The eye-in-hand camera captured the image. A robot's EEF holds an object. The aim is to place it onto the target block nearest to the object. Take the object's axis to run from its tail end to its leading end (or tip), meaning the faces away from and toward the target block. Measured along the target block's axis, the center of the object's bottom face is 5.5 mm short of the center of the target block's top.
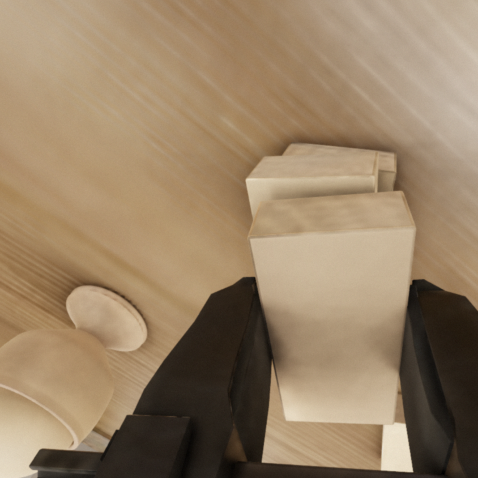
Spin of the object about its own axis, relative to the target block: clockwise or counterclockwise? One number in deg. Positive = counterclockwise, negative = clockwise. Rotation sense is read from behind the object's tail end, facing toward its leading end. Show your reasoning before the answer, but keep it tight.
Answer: Across its leading end, its midline runs from [276, 306] to [394, 303]
Matched to the target block, that would run from [276, 306] to [394, 303]
So it's rolled about 0°
=> 0

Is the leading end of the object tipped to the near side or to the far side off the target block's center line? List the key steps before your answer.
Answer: Leading end at [333, 304]
10 mm back along its center line: [333, 332]
If it were straight, that would be at [327, 332]
The difference has a component of 1.2 px to the near side
At about 2.94 px/mm, that's 1.2 / 2.94 = 0.4 mm
Its tail end leans asin(0.4 / 10) = 2° that way, so its leading end points to the far side
=> Far side

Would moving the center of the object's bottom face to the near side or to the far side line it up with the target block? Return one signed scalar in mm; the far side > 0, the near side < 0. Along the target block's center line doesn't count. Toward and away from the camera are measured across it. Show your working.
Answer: Leading end at [333, 304], target block at [315, 285]
Gap along the axis ≈ 5.5 mm
Pushed straight on, it lands at [336, 291]
Its miss has a component of 1.2 px to the far side
Scale that way ≈ 2.86 px/mm
Offset = 1.2 / 2.86 = 0.4 mm
=> -0.4

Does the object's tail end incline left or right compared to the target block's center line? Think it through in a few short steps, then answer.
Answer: Leading end at [333, 304]
10 mm back along its center line: [333, 332]
If it were straight, that would be at [327, 332]
The difference has a component of 5.8 px right
At about 4.3 px/mm, that's 5.8 / 4.3 = 1.3 mm
Its tail end leans asin(1.3 / 10) = 7° that way, so its leading end points left
=> Right

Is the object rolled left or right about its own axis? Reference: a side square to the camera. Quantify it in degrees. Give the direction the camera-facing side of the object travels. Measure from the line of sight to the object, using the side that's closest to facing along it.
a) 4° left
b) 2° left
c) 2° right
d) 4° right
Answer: b

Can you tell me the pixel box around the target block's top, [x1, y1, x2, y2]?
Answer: [243, 174, 376, 365]

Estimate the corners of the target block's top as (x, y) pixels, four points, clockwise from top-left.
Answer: [243, 178], [376, 174], [370, 365], [277, 354]

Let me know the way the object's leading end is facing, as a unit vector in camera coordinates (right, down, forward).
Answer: [0.12, -0.61, 0.78]

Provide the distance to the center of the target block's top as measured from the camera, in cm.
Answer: 10.0 cm

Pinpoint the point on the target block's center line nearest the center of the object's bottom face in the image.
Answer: [311, 298]
